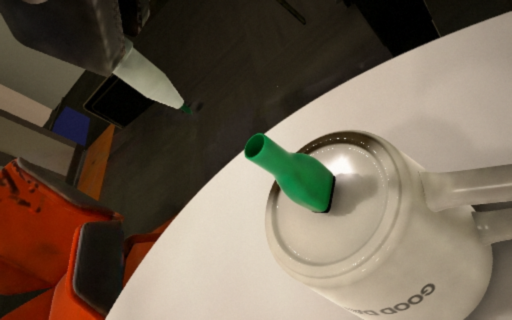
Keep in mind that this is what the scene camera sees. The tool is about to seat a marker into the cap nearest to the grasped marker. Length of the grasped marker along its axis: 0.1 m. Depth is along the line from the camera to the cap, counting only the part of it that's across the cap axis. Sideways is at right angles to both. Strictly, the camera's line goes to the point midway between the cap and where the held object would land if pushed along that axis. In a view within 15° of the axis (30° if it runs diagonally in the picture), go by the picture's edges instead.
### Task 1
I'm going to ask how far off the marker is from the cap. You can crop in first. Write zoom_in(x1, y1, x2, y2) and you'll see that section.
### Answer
zoom_in(100, 50, 310, 260)
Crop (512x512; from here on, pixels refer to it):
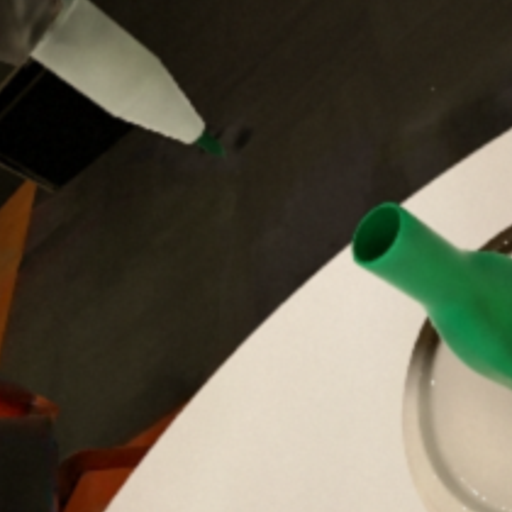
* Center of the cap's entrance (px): (376,233)
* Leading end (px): (227,157)
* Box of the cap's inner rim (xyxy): [353, 205, 400, 262]
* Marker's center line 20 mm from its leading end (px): (90,51)
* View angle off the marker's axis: 68°
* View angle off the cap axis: 54°
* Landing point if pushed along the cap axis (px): (373,253)
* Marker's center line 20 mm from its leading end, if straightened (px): (84,63)

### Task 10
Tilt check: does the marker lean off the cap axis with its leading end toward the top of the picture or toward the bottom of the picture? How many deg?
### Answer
Down, 4°

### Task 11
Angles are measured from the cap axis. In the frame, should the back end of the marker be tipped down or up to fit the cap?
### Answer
down

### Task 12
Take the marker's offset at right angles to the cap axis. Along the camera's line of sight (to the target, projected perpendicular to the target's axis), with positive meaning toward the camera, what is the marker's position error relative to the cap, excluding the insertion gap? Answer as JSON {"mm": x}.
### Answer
{"mm": 2.0}
